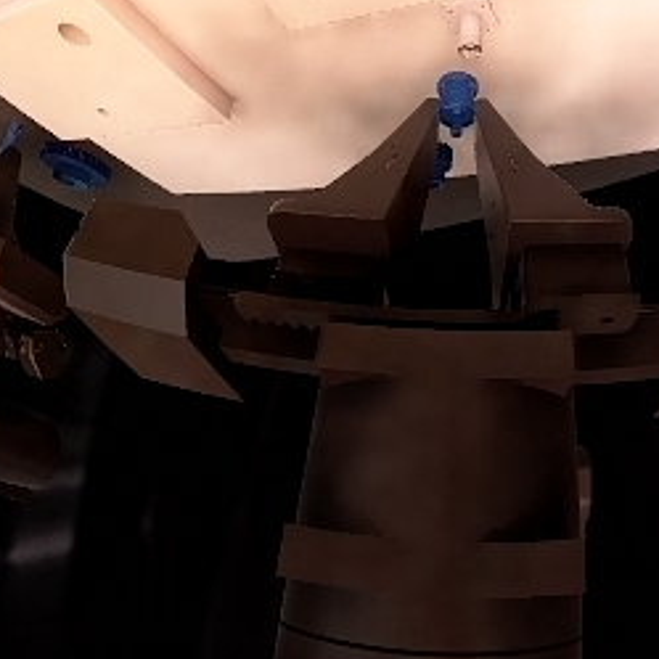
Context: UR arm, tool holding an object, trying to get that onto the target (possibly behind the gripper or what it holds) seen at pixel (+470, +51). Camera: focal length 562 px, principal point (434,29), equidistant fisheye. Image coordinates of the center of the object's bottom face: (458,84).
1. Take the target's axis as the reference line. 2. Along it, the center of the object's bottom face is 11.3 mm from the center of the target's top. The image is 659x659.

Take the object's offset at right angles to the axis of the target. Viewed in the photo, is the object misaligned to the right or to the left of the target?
Left
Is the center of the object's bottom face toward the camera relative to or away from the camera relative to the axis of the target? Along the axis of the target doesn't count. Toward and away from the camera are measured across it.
Away
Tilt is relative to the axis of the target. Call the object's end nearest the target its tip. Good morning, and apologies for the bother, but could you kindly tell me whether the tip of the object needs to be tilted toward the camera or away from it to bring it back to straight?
Toward
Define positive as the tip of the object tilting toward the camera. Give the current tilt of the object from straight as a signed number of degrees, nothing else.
-8
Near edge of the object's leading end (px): (458,70)
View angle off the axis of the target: 54°
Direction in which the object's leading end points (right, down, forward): [0.06, -0.69, 0.72]
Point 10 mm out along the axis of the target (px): (470,75)
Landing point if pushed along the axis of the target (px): (458,58)
